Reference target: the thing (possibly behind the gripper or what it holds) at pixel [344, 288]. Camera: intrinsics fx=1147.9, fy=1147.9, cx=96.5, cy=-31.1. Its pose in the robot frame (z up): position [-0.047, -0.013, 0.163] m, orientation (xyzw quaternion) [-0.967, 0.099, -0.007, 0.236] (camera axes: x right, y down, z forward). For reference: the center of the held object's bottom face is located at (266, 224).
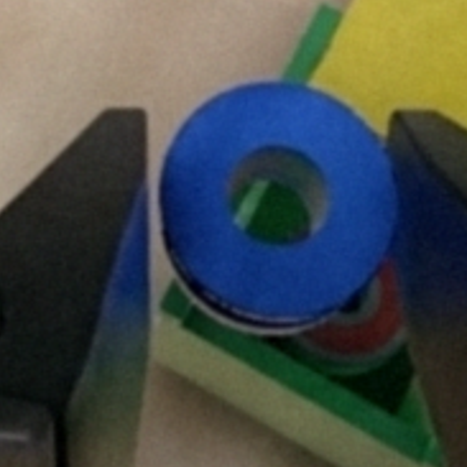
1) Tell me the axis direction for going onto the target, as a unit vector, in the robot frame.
[0.00, 0.00, -1.00]
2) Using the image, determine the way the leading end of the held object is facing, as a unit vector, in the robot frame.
[0.05, 0.07, -1.00]
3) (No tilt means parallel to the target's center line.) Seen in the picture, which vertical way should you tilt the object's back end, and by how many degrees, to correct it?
Up, 5°
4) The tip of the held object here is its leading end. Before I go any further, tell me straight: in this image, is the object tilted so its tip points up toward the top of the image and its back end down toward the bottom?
Yes
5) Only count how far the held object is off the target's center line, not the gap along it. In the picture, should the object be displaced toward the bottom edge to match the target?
No
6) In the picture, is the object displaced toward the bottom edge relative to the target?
Yes
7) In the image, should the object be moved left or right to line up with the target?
Right
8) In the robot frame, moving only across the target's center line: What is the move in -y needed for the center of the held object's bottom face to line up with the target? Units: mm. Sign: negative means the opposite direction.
0.7
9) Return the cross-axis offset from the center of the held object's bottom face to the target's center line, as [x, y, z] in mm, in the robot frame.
[13.9, -0.7, 0.0]
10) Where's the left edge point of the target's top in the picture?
(268, 288)
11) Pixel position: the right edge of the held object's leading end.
(372, 223)
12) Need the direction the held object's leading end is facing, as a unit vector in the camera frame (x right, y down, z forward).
[0.06, 0.38, 0.92]
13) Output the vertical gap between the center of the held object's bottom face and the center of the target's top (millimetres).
39.1 mm
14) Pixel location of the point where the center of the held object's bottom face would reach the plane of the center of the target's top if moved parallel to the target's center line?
(235, 305)
